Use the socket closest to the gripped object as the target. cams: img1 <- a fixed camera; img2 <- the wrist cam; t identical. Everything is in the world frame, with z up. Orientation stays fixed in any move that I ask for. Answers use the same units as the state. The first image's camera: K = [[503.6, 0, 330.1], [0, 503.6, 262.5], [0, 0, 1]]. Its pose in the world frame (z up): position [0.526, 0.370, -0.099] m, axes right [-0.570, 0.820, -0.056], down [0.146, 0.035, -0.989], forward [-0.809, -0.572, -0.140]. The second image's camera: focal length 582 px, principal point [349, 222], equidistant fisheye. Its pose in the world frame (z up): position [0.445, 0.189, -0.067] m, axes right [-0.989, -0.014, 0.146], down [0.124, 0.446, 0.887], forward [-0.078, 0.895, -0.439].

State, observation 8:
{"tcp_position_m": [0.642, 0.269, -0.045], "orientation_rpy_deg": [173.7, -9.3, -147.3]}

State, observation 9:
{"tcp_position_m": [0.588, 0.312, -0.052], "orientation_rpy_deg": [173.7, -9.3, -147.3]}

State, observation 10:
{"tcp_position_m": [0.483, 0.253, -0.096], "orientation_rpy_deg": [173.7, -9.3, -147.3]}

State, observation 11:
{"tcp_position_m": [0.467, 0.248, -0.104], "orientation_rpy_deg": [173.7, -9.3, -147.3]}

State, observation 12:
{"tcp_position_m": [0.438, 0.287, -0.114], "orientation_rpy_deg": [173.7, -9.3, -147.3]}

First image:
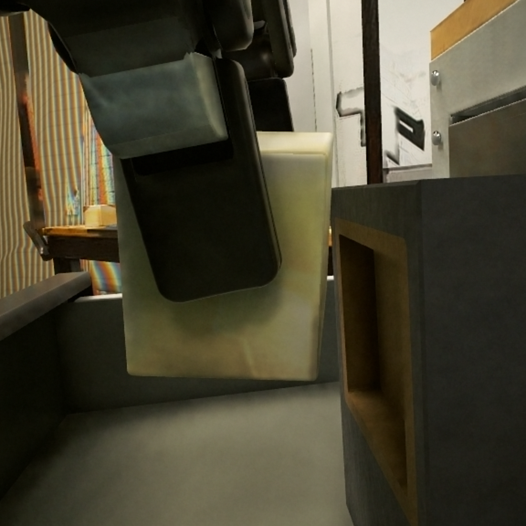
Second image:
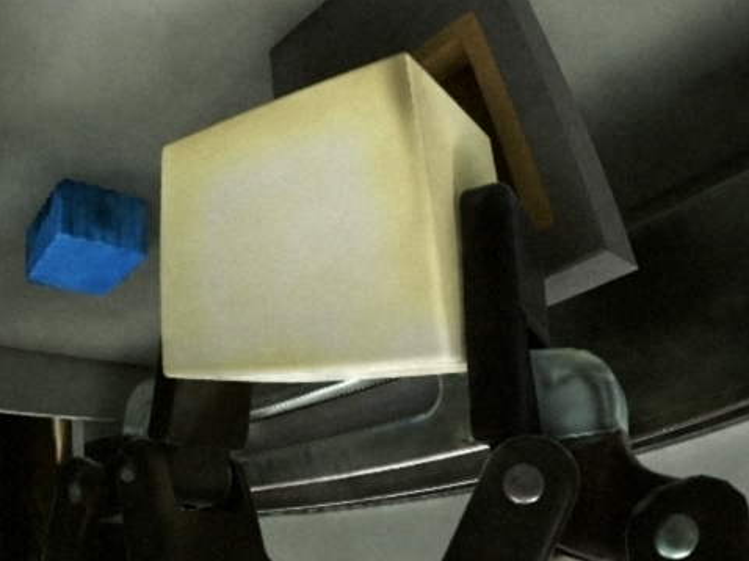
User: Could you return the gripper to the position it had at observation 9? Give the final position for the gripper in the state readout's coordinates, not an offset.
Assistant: [0.588, 0.312, -0.052]
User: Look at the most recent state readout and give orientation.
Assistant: [173.7, -9.3, -147.3]
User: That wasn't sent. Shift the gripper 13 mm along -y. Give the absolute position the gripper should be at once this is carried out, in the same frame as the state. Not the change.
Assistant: [0.438, 0.274, -0.114]
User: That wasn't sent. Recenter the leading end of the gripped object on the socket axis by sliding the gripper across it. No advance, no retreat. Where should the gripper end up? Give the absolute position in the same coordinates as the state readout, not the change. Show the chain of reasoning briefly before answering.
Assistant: Now at [0.438, 0.287, -0.114]
Move by [-0.001, -0.001, -0.026]
x: 0.438 - 0.001 = 0.437
y: 0.287 - 0.001 = 0.286
z: -0.114 - 0.026 = -0.140
Answer: [0.437, 0.286, -0.140]
